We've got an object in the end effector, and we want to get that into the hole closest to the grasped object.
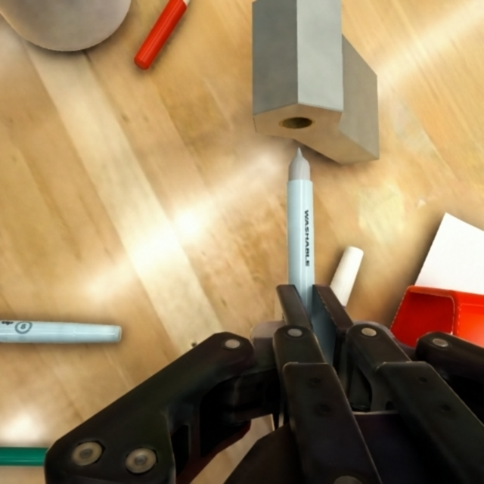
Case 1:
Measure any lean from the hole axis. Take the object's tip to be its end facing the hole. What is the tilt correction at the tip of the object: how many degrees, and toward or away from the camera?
2° toward the camera

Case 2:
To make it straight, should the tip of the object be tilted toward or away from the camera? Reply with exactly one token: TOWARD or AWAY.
TOWARD

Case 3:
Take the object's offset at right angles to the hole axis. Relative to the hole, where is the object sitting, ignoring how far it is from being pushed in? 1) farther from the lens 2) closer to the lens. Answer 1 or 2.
1
